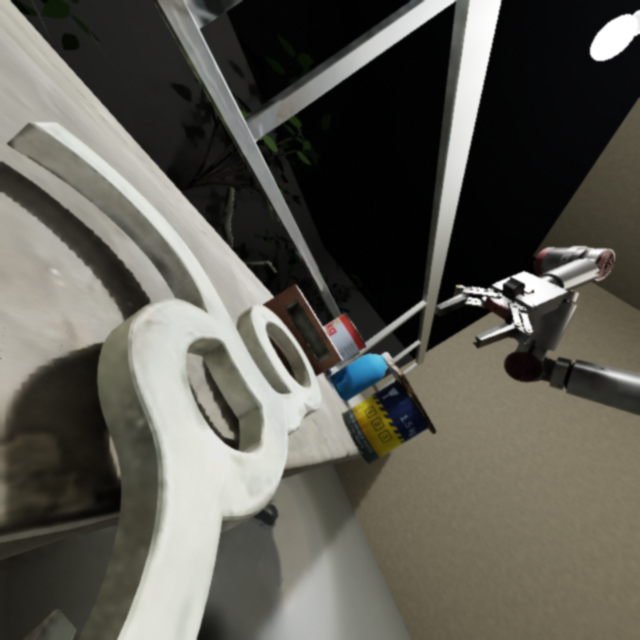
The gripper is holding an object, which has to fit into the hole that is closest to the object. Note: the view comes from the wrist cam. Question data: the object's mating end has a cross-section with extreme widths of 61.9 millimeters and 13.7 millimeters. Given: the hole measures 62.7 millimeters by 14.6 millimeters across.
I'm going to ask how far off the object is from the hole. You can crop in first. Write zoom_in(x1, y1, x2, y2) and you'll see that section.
zoom_in(50, 220, 370, 540)
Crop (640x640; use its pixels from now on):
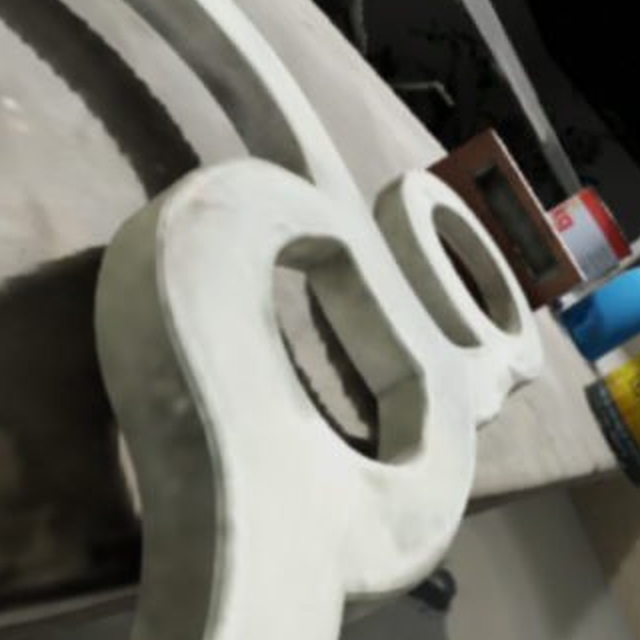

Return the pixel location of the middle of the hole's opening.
(514, 221)

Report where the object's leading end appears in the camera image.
(485, 252)

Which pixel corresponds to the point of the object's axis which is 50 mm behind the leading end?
(458, 272)

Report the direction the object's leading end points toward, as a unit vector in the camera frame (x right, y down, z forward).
[0.11, -0.05, 0.99]

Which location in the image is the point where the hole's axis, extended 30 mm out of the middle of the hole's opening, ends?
(503, 215)

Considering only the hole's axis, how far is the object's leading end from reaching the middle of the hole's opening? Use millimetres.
Unclear from nearly end-on: roughly 0 to 21 mm. A side view would settle it.

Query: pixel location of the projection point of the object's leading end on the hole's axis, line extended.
(511, 219)

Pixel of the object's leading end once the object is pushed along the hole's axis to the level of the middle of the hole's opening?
(489, 252)

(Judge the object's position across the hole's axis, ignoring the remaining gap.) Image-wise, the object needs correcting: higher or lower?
Higher

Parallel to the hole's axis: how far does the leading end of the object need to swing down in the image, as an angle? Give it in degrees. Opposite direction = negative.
10

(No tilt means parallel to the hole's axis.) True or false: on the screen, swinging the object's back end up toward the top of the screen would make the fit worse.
False
